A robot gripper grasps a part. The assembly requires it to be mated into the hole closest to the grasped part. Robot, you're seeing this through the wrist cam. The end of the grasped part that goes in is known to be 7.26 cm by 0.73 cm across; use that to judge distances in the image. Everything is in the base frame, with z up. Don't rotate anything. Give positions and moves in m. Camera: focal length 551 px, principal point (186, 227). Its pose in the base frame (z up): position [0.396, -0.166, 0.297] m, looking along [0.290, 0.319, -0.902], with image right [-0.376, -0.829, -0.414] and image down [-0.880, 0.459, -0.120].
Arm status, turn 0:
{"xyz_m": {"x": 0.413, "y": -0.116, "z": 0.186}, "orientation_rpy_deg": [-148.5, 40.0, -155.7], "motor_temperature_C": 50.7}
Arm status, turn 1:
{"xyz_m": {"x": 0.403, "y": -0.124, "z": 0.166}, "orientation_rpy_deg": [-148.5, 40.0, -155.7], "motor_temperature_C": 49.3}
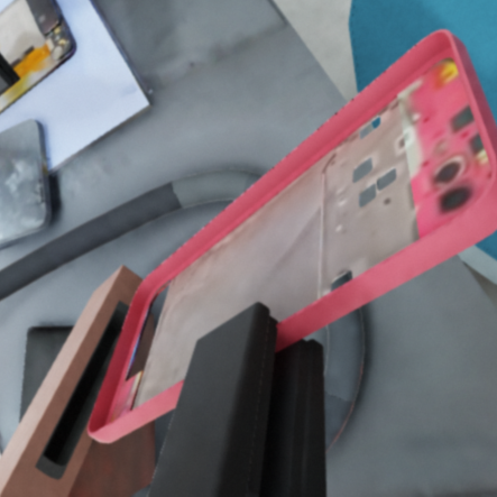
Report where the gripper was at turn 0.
{"x": 0.413, "y": -0.116, "z": 0.186}
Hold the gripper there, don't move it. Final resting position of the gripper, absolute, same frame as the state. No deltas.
{"x": 0.403, "y": -0.124, "z": 0.166}
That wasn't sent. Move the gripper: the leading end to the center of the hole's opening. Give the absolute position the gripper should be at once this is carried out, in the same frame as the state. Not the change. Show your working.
Now at {"x": 0.403, "y": -0.124, "z": 0.166}
Move by {"x": -0.001, "y": 0.026, "z": -0.017}
x: 0.403 - 0.001 = 0.402
y: -0.124 + 0.026 = -0.098
z: 0.166 - 0.017 = 0.149
So: {"x": 0.402, "y": -0.098, "z": 0.149}
